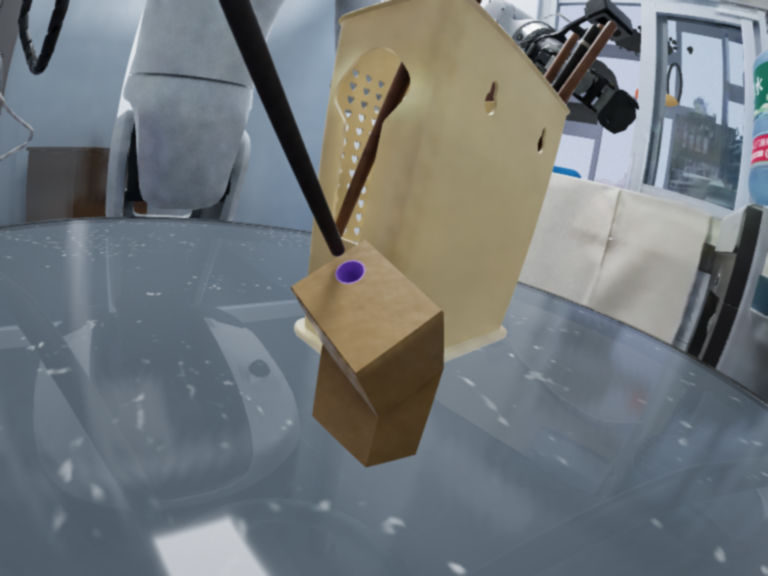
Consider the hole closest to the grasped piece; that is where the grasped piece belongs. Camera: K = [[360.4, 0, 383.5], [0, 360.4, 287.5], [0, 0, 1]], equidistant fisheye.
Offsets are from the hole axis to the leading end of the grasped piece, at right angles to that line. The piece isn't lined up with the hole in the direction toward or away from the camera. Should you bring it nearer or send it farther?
Nearer
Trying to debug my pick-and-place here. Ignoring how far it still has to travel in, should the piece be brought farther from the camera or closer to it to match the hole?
Closer
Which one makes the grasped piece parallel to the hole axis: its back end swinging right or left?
right
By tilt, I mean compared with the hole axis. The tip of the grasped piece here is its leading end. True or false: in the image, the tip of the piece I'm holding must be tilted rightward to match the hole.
False
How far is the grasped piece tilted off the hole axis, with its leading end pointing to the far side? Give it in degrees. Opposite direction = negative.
-7.4
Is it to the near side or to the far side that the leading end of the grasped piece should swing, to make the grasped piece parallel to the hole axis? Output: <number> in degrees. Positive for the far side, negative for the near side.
7.4
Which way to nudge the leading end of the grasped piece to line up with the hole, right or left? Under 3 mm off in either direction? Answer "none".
none
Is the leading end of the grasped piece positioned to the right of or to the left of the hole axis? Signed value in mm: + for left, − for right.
1.1
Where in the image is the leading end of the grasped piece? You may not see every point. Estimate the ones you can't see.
(339, 253)
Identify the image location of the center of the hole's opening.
(350, 271)
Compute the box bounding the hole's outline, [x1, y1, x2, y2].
[337, 261, 363, 282]
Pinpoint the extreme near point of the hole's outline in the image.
(353, 281)
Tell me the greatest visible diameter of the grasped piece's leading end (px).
15 px
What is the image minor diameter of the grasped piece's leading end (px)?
9 px
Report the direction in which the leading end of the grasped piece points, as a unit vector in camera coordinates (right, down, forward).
[0.24, 0.67, 0.70]
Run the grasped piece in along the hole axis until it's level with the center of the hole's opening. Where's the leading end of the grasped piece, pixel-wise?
(341, 260)
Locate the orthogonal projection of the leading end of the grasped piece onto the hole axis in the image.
(347, 264)
